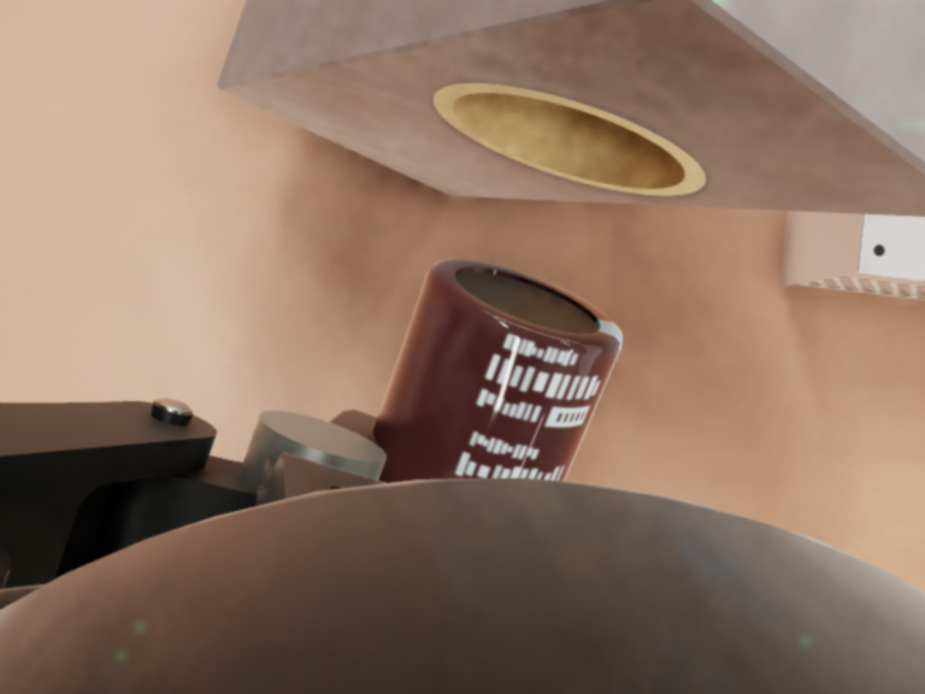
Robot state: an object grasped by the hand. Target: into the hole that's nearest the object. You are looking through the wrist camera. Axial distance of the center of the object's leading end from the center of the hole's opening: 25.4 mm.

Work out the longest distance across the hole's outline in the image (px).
243 px
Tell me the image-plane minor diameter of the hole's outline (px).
65 px
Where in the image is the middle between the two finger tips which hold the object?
x=443, y=504
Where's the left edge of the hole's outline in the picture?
x=452, y=108
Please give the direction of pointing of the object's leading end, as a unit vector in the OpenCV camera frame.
[0.32, -0.89, -0.33]
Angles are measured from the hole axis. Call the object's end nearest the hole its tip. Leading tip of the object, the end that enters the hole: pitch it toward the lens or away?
Away
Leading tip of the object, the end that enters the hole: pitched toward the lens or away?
Toward the lens
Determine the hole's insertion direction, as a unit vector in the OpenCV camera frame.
[0.31, -0.95, 0.03]
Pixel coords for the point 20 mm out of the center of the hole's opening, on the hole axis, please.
x=528, y=263
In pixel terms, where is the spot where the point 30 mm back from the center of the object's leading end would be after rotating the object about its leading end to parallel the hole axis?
x=468, y=480
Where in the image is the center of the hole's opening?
x=567, y=144
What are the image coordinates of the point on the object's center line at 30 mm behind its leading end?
x=466, y=460
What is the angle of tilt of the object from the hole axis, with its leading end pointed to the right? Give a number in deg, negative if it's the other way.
3
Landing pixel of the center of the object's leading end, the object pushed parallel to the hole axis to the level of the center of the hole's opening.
x=578, y=144
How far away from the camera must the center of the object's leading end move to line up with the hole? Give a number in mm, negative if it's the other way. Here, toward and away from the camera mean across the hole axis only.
2.0
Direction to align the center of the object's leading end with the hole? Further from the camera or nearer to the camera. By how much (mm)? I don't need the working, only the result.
further, 2.0 mm
